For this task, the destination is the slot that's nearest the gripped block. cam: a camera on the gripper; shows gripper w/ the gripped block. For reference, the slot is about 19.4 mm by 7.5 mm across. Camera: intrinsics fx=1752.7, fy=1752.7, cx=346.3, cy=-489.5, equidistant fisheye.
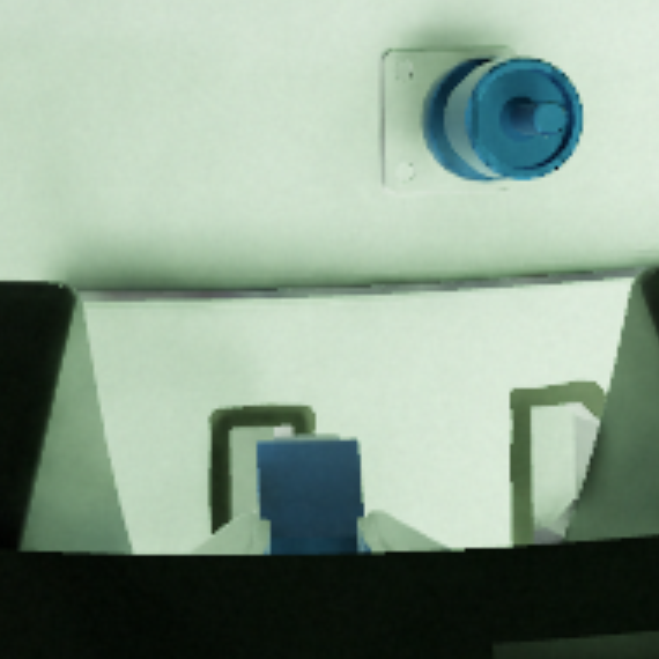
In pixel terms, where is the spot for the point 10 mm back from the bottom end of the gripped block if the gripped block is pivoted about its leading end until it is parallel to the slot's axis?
(333, 544)
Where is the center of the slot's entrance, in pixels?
(263, 507)
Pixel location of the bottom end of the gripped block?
(308, 521)
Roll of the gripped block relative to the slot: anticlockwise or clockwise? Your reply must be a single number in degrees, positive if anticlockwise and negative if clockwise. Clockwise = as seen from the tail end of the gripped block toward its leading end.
+1
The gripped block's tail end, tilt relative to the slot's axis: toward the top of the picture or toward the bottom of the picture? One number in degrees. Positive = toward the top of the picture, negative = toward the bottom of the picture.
0
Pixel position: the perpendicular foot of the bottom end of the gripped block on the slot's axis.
(314, 556)
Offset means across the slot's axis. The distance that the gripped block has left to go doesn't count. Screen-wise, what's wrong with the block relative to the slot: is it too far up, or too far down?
It's too far up on the screen.
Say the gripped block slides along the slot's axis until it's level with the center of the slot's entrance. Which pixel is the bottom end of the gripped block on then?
(258, 475)
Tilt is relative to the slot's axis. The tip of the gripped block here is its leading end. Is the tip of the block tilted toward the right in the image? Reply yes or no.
yes
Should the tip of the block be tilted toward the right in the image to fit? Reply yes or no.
no
